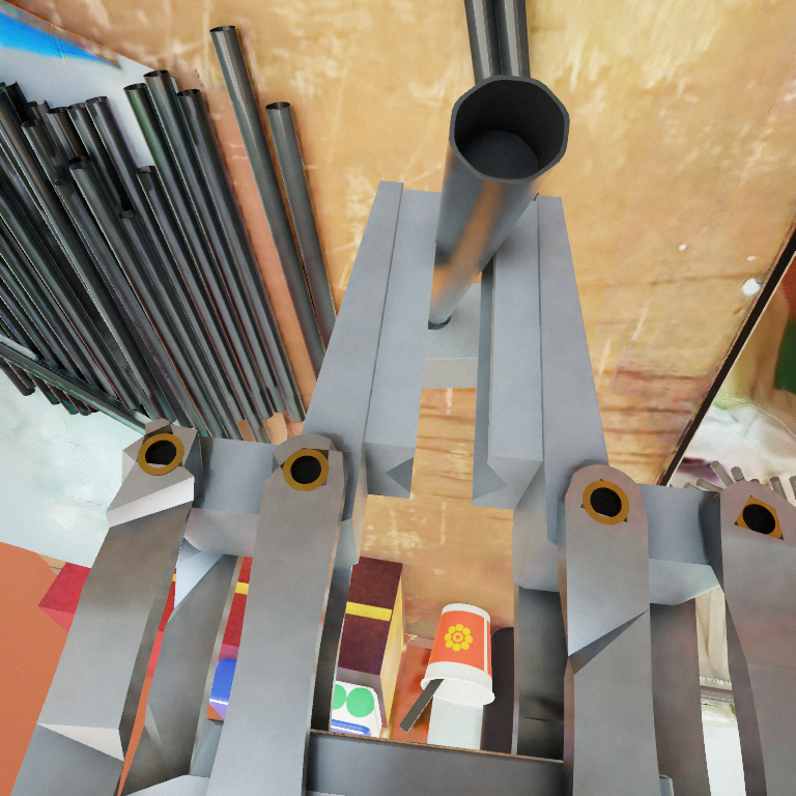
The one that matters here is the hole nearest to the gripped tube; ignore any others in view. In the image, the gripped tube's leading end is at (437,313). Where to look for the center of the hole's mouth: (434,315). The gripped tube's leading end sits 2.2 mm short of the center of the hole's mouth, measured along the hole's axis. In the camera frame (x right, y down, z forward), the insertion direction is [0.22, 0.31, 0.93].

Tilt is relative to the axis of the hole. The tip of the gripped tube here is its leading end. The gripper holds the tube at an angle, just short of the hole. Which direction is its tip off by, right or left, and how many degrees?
Left, 3 degrees

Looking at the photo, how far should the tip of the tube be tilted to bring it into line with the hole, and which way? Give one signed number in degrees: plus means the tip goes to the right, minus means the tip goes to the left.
3°

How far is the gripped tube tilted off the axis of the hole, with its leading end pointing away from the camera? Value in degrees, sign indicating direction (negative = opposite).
24

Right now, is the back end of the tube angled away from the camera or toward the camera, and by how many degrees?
Toward the camera, 24 degrees
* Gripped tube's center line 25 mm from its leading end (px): (438,309)
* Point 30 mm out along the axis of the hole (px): (423,285)
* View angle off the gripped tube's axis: 5°
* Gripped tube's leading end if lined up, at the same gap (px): (433,313)
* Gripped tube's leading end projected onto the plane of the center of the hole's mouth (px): (438,315)
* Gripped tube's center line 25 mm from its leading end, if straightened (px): (428,289)
